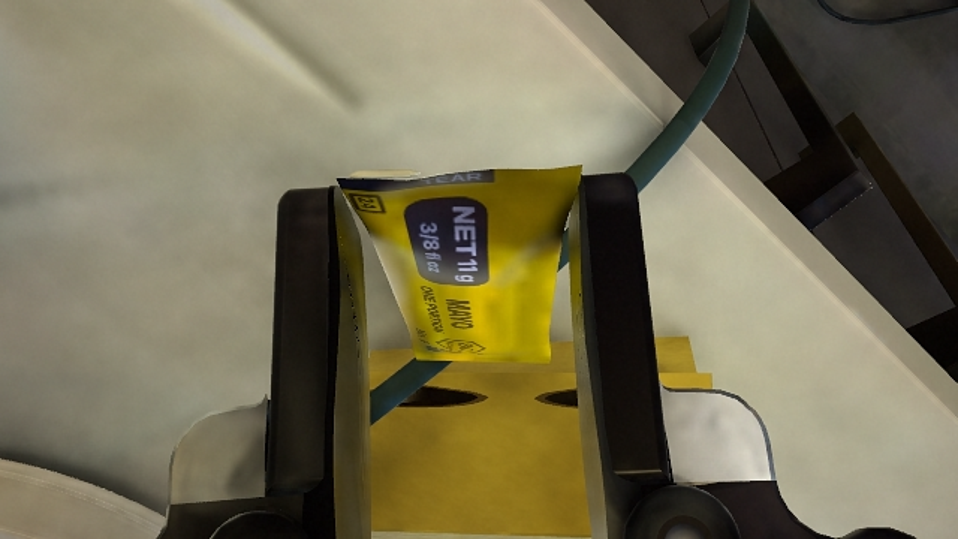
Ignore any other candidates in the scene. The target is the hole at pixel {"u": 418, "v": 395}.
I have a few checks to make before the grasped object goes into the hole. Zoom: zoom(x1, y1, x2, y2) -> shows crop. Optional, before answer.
zoom(230, 19, 750, 539)
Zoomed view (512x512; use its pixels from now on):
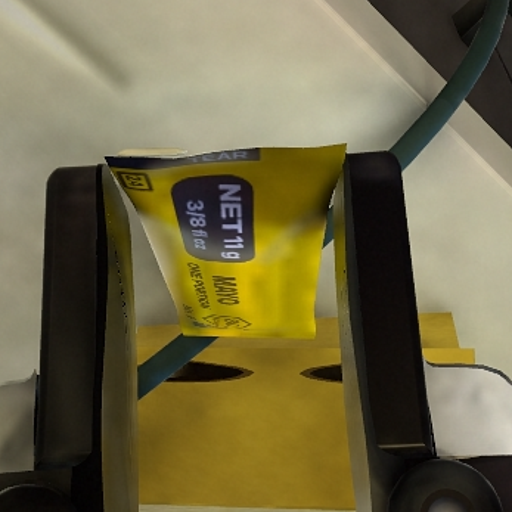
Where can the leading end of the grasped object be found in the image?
[248, 336]
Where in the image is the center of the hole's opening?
[184, 371]
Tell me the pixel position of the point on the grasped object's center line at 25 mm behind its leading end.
[245, 307]
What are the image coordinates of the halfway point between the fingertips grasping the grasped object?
[228, 184]
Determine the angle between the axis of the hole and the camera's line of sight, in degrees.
19 degrees
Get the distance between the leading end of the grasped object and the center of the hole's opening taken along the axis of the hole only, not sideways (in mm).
29 mm
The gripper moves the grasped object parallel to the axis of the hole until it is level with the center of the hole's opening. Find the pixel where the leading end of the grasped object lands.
[264, 370]
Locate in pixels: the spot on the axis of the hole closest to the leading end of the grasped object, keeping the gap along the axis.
[158, 337]
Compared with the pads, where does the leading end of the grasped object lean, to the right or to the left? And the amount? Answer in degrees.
0 degrees
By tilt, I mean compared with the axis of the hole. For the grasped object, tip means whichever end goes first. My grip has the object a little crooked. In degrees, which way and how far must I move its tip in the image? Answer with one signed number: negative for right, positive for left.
-6°
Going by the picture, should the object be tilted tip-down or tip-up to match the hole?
tip-down
